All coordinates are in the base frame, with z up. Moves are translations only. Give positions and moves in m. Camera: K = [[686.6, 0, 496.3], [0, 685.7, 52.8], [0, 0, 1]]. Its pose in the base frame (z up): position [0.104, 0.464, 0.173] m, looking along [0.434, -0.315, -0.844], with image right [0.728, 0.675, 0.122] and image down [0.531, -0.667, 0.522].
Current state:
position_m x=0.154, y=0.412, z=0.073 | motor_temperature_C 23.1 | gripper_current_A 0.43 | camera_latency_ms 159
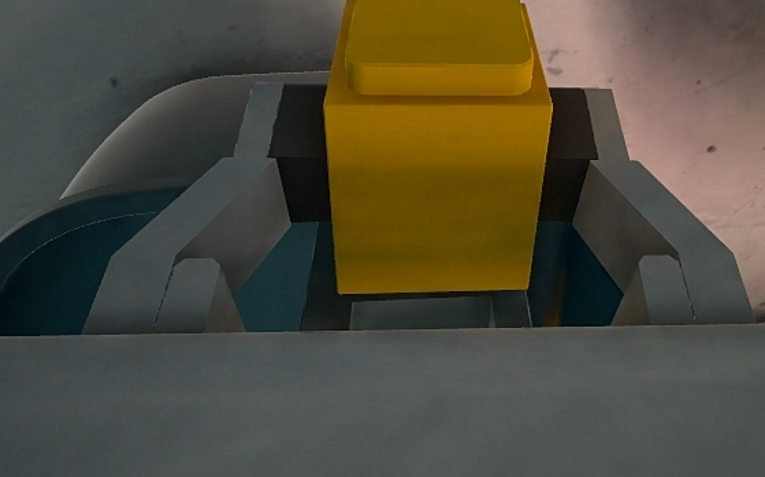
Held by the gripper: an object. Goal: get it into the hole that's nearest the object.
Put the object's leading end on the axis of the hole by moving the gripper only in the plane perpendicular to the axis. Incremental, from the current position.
x=-0.001, y=-0.001, z=0.000

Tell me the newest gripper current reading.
0.43 A
